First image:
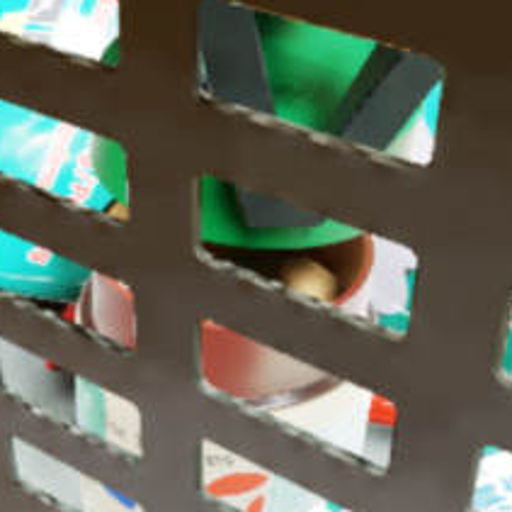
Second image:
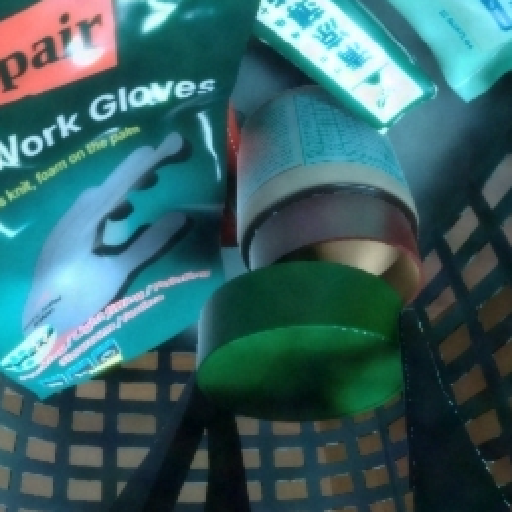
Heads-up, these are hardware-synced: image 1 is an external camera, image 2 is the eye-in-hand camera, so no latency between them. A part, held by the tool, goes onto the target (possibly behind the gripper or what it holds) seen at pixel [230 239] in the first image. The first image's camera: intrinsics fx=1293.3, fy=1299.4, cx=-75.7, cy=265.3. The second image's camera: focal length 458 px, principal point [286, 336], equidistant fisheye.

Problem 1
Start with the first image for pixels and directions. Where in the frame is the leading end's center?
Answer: [244, 159]
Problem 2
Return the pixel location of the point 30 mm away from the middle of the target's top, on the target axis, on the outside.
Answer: [238, 119]
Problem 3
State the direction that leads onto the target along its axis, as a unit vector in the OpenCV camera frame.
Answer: [0.09, 0.79, 0.61]
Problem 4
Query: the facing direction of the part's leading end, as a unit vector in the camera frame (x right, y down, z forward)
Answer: [0.01, 0.81, 0.59]
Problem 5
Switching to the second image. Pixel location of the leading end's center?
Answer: [302, 327]
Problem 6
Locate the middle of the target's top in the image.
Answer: [339, 293]
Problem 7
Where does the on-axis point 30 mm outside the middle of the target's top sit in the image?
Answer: [353, 374]
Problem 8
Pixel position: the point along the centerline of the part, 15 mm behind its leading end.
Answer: [304, 369]
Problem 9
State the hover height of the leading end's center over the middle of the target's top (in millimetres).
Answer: 12
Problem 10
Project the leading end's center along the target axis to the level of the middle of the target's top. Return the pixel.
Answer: [299, 298]
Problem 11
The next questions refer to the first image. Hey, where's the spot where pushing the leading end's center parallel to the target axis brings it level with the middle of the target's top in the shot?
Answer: [241, 203]
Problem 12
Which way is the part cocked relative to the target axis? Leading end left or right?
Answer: Left
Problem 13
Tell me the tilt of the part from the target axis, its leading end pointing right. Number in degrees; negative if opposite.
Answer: -3.9
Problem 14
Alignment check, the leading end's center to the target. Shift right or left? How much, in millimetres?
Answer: 2 mm left
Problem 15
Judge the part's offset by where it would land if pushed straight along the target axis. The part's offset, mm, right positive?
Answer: 2 mm
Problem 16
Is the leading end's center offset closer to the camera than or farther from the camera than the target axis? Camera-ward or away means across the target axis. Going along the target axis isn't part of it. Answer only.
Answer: Farther
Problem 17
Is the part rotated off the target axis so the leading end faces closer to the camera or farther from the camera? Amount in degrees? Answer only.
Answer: 2.6 degrees closer
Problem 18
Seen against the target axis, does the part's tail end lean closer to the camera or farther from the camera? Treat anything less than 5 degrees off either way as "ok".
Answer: ok
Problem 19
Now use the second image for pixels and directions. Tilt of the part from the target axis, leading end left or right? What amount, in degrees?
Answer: 2.9 degrees right
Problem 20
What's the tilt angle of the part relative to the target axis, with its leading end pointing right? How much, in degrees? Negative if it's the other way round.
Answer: 2.9
